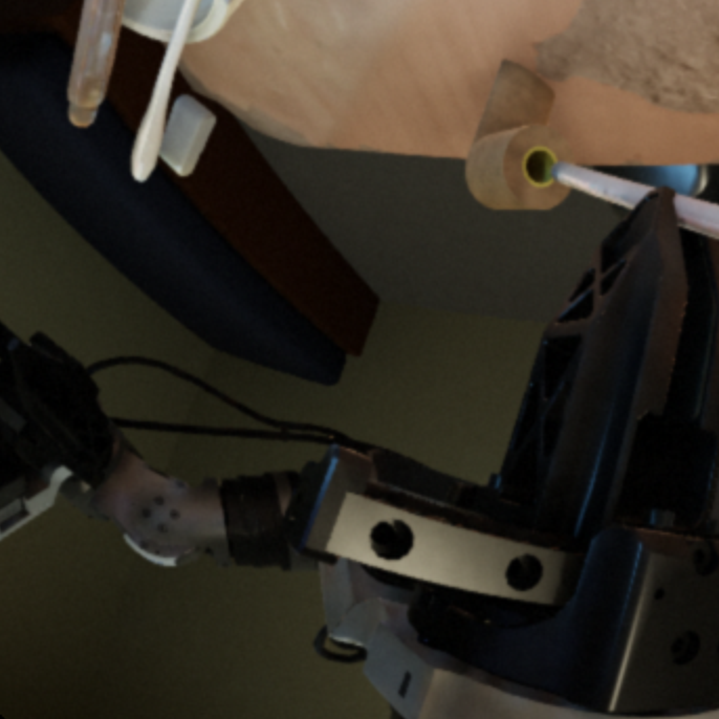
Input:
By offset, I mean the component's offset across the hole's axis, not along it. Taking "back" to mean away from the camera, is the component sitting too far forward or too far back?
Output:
too far back
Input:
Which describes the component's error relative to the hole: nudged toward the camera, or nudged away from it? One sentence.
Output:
It's nudged away from the camera.
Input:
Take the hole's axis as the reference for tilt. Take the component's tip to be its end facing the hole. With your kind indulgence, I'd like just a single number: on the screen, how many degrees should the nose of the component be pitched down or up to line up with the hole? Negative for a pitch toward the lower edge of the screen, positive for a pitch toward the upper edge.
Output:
-9°
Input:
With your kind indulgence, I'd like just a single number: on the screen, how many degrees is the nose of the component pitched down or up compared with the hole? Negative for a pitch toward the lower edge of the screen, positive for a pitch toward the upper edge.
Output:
+9°
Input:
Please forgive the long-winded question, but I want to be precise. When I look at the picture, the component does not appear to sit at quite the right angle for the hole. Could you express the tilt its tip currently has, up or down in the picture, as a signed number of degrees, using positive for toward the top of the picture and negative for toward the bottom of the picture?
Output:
+9°
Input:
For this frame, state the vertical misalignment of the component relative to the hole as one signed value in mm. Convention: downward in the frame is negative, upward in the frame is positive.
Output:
-2.4 mm
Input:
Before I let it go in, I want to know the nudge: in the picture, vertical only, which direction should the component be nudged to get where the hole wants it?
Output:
Up
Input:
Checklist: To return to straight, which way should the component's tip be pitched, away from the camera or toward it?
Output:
The tip should be pitched 11° toward the camera.
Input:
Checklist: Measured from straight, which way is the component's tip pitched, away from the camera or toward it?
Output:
The tip is pitched 11° away from the camera.
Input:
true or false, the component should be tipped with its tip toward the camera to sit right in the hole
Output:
true
